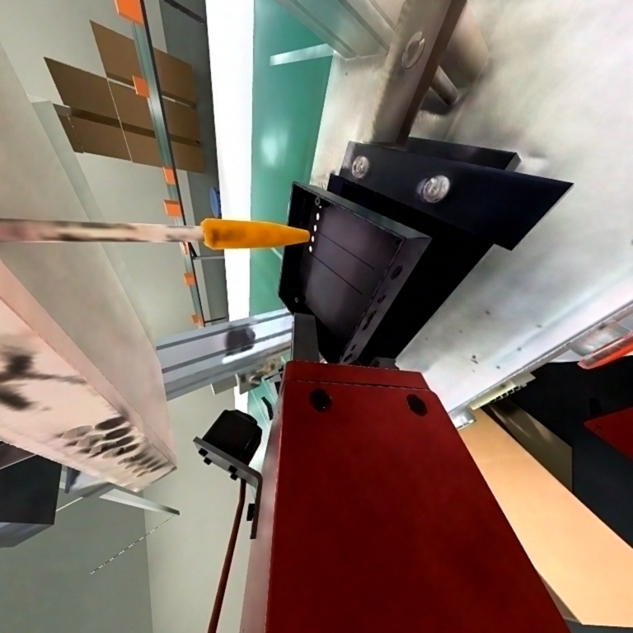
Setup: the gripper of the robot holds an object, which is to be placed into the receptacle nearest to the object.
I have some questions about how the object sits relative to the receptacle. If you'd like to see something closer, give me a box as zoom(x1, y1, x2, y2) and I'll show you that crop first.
zoom(210, 130, 480, 400)
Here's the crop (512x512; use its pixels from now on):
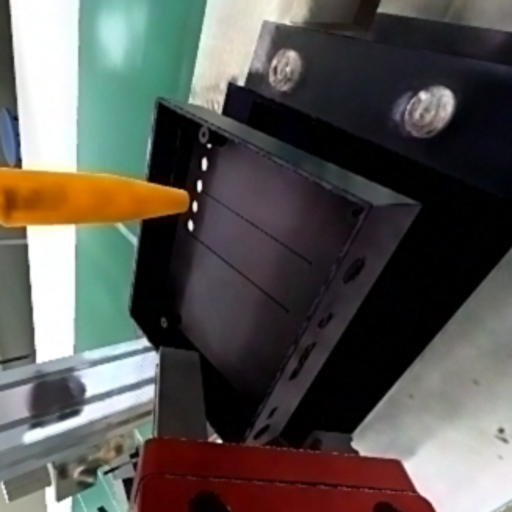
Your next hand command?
Move the object 1.2 mm up in the image and 6.6 mm towards the camera. Then guide it straight in.
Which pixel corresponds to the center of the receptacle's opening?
[288, 266]
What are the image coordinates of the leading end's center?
[240, 275]
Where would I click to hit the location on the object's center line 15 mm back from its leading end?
[215, 279]
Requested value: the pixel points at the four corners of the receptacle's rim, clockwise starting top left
[253, 98], [490, 191], [321, 421], [197, 299]
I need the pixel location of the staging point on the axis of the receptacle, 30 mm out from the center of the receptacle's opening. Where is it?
[243, 272]
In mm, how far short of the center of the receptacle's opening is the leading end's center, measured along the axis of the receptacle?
25.8 mm
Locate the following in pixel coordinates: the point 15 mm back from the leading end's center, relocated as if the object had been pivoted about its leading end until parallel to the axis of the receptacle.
[215, 279]
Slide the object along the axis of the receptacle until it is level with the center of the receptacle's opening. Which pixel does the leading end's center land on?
[278, 270]
